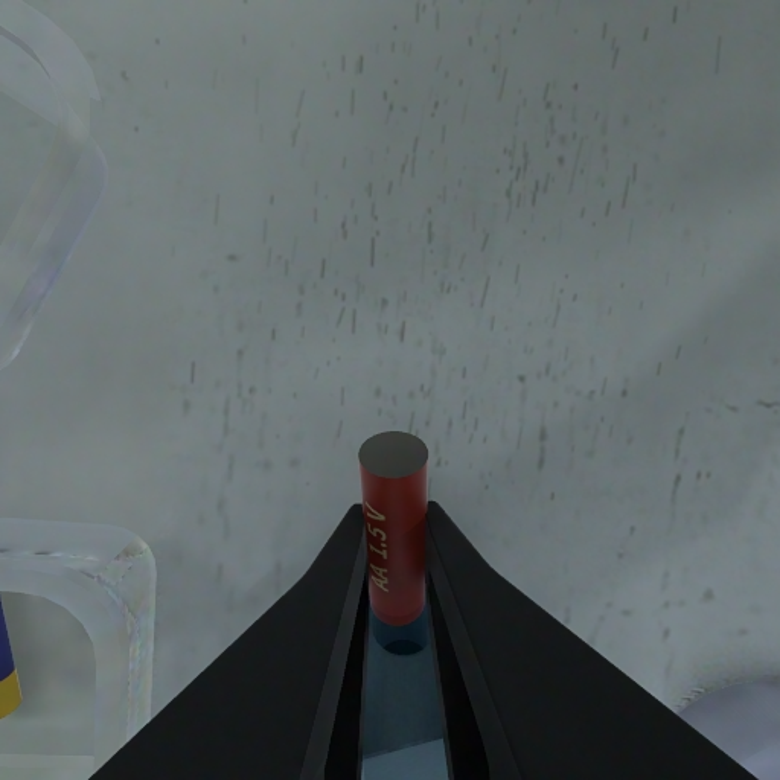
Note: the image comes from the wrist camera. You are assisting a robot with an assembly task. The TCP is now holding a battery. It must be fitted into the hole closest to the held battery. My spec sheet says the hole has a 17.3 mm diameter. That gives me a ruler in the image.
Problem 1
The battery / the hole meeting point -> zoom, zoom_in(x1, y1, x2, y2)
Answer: zoom_in(220, 450, 510, 740)
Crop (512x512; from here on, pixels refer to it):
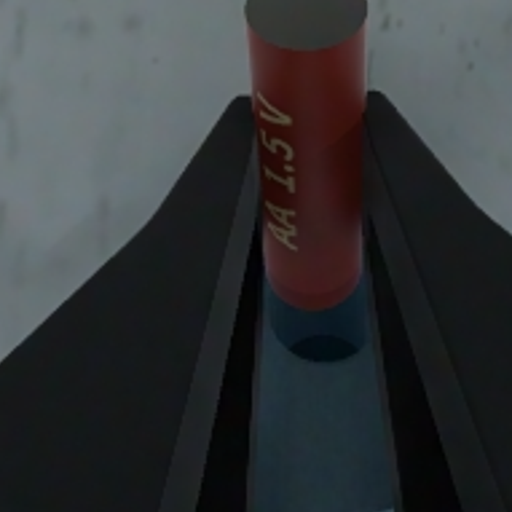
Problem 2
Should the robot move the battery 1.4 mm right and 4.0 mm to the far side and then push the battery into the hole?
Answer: Yes. It's already straight, so go ahead.
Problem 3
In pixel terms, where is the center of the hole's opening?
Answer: [323, 306]
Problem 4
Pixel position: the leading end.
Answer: [313, 269]
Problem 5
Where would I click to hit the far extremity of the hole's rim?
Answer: [322, 255]
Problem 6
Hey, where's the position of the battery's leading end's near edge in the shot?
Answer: [313, 315]
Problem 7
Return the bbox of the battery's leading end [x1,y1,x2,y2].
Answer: [265, 227, 361, 315]
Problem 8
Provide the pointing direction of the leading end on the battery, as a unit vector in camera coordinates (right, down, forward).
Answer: [0.03, 0.83, 0.56]
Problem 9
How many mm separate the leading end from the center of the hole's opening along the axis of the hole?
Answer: 16.4 mm
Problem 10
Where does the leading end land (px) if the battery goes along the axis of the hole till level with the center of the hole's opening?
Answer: [314, 331]
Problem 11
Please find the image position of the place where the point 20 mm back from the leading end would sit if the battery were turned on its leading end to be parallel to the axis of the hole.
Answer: [312, 178]
